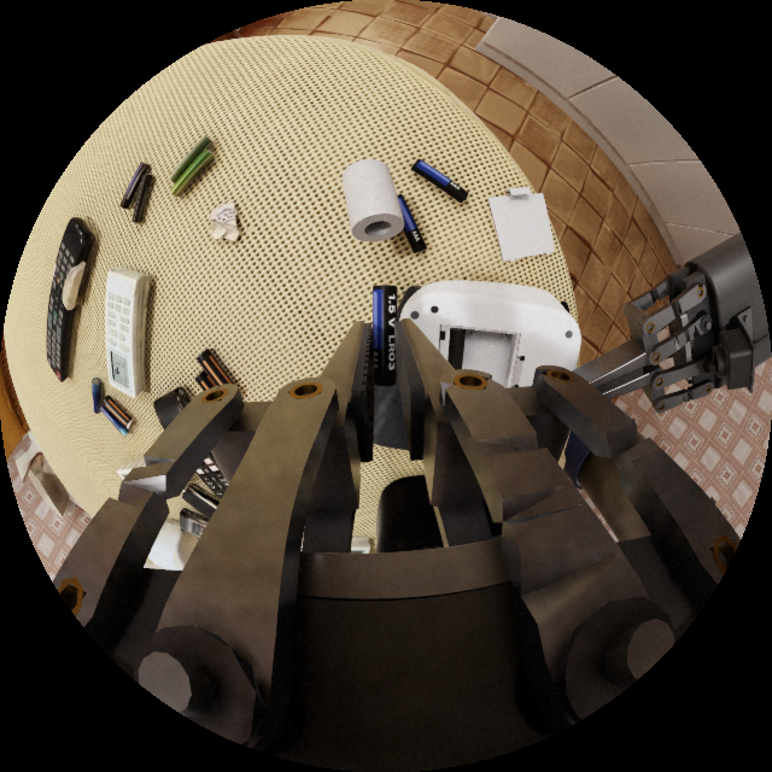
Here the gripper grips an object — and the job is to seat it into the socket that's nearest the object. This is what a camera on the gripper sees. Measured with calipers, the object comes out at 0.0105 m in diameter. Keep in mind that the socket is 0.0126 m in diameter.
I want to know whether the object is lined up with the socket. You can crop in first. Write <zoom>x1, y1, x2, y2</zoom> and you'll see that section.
<zoom>250, 160, 470, 380</zoom>
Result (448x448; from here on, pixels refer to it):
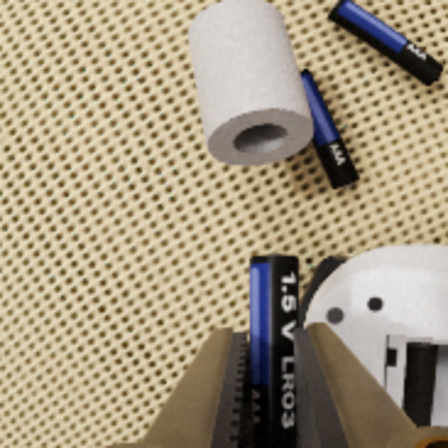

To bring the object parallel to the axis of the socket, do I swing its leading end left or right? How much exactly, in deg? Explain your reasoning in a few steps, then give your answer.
Leading end at (274, 255)
30 mm back along its center line: (274, 395)
If it were straight, that would be at (301, 394)
The difference has a component of 27.8 px left
At about 4.79 px/mm, that's 27.8 / 4.79 = 5.8 mm
Its back end leans asin(5.8 / 30) = 11° that way, so its leading end points right
Final answer: left, 11 degrees

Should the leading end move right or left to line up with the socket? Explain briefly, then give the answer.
Leading end at (274, 255), socket at (260, 139)
Gap along the axis ≈ 29.5 mm
Pushed straight in, it lands at (250, 140)
Its miss has a component of 10.0 px left
Scale that way ≈ 4.42 px/mm
Offset = 10.0 / 4.42 = 2.3 mm
Final answer: right

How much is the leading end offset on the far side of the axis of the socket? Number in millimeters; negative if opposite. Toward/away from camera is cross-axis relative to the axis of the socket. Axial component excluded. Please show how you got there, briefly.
Leading end at (274, 255), socket at (260, 139)
Gap along the axis ≈ 29.5 mm
Pushed straight in, it lands at (250, 140)
Its miss has a component of 1.4 px to the near side
Scale that way ≈ 2.25 px/mm
Offset = 1.4 / 2.25 = 0.6 mm
Final answer: -0.6

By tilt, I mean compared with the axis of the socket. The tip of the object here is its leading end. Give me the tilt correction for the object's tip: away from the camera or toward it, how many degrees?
Away from the camera, 13°
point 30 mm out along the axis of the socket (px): (285, 256)
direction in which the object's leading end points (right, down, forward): [0.00, -0.97, -0.26]
